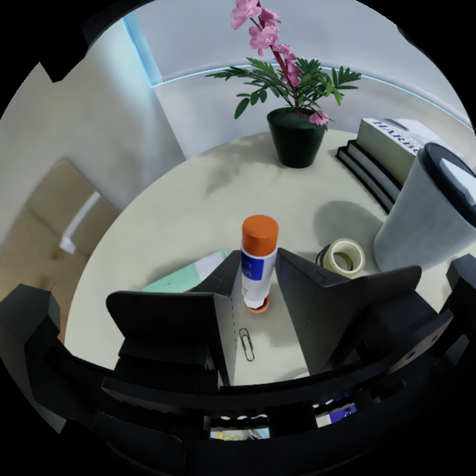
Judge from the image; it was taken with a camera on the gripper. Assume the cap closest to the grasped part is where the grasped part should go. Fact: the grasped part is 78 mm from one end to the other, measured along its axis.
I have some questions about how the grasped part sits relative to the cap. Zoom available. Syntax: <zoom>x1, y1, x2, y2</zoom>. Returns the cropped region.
<zoom>210, 240, 310, 340</zoom>
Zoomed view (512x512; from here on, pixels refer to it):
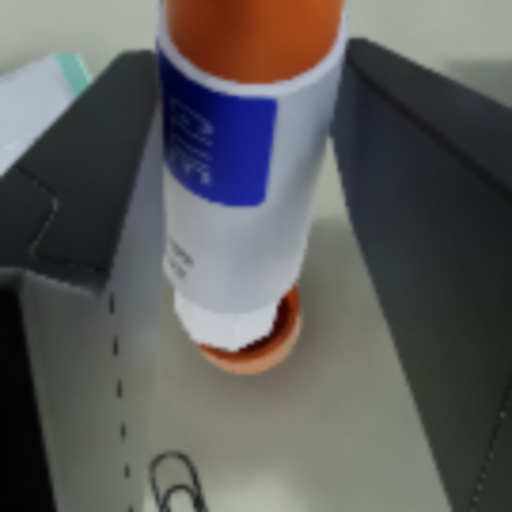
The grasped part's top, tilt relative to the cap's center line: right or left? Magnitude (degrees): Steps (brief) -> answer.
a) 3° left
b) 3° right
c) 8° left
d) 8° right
Lower end at (227, 303)
50 mm back along its center line: (245, 108)
If it were straight, that would be at (189, 215)
The difference has a component of 58.2 px right
At about 8.8 px/mm, that's 58.2 / 8.8 = 6.6 mm
Its top leans asin(6.6 / 50) = 8° that way, so its lower end points left
So: d
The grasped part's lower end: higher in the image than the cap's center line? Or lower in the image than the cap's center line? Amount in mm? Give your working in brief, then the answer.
Lower end at (227, 303), cap at (240, 303)
Gap along the axis ≈ 19.4 mm
Pushed straight in, it lands at (236, 324)
Its miss has a component of 20.1 px toward the bottom of the picture
Scale that way ≈ 5.41 px/mm
Offset = 20.1 / 5.41 = 3.7 mm
So: 3.7 mm lower
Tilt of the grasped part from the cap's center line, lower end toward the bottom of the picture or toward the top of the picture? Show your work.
Lower end at (227, 303)
50 mm back along its center line: (245, 108)
If it were straight, that would be at (189, 215)
The difference has a component of 110.7 px toward the top of the picture
At about 8.31 px/mm, that's 110.7 / 8.31 = 13.3 mm
Its top leans asin(13.3 / 50) = 15° that way, so its lower end points toward the bottom of the picture
So: Down
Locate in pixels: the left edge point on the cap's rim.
(189, 306)
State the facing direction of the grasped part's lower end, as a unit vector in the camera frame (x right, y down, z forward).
[0.03, 0.72, 0.69]
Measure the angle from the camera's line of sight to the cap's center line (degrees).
12
